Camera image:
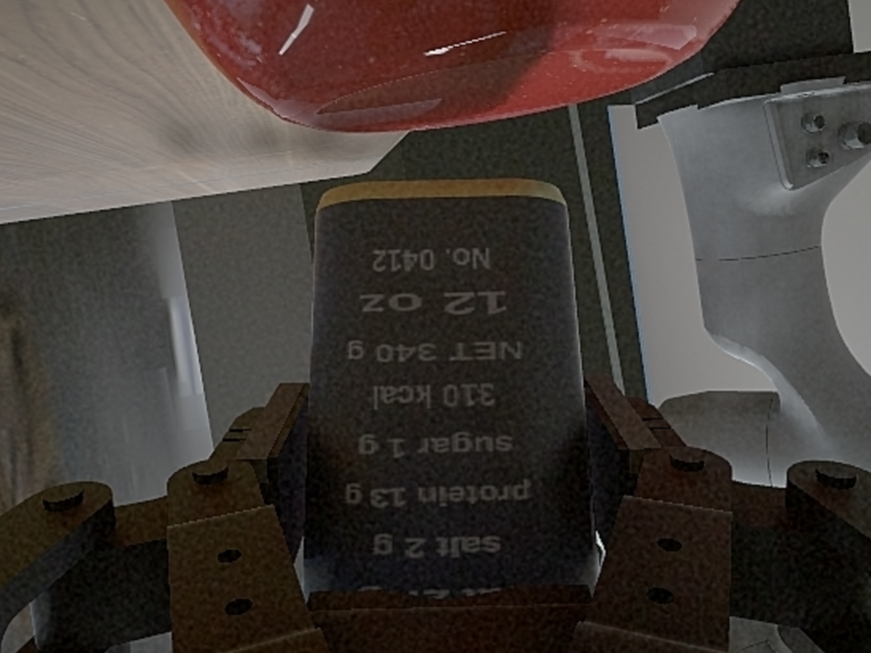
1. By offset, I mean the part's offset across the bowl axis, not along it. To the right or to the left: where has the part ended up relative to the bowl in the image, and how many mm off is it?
To the left, 15.6 mm
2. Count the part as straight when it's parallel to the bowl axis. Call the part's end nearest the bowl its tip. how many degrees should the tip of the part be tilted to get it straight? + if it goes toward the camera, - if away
+15°
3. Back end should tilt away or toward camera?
away
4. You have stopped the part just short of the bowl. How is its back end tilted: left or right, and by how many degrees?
Left, 6°
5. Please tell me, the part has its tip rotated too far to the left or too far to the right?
Too far to the right.
